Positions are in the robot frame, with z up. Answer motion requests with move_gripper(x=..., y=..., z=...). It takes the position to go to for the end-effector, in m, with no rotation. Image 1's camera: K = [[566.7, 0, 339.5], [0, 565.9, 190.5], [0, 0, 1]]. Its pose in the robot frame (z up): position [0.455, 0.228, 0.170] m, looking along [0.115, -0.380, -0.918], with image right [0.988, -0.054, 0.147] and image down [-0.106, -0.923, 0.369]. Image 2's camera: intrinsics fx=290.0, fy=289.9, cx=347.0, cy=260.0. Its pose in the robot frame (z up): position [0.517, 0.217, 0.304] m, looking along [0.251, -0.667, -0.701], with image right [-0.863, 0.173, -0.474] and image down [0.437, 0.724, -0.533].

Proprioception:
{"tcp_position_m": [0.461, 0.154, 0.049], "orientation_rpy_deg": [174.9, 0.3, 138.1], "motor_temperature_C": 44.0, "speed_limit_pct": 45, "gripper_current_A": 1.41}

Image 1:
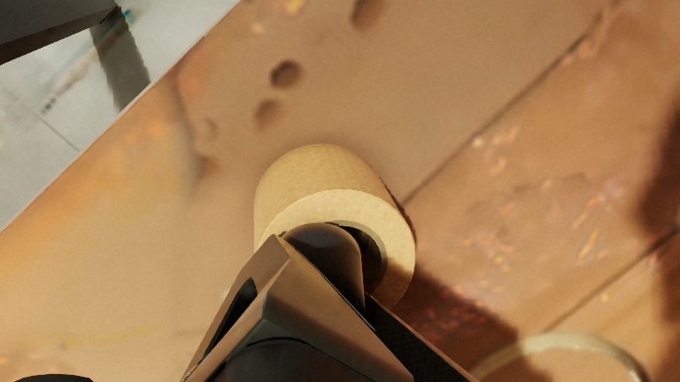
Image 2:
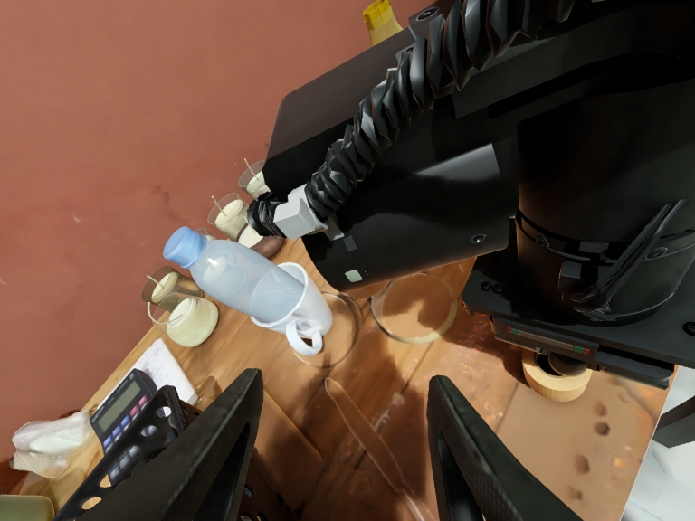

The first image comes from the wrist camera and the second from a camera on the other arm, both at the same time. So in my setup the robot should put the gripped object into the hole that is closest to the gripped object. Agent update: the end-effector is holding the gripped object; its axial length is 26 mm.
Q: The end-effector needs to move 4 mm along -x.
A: move_gripper(x=0.457, y=0.154, z=0.049)
